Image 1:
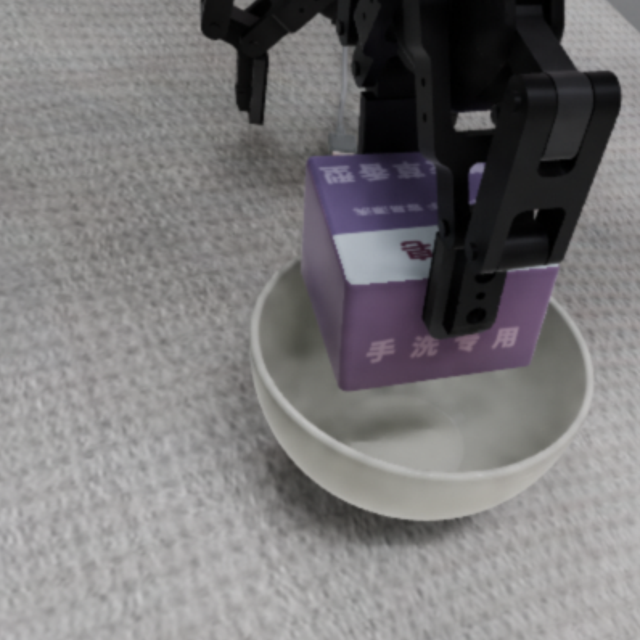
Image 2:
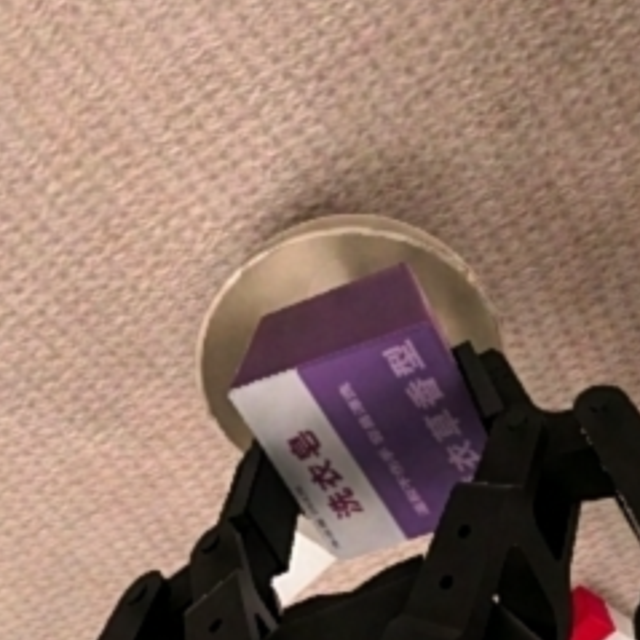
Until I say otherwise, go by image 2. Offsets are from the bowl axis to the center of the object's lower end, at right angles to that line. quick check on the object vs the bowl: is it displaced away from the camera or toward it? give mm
toward the camera, 7 mm

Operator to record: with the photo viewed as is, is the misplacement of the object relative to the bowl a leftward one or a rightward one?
Rightward

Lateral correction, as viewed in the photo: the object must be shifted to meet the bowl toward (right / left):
Left

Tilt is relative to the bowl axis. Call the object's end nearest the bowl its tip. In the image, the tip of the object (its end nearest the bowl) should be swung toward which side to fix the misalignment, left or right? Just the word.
left

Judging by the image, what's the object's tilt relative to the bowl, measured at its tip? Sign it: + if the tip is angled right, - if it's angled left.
2°
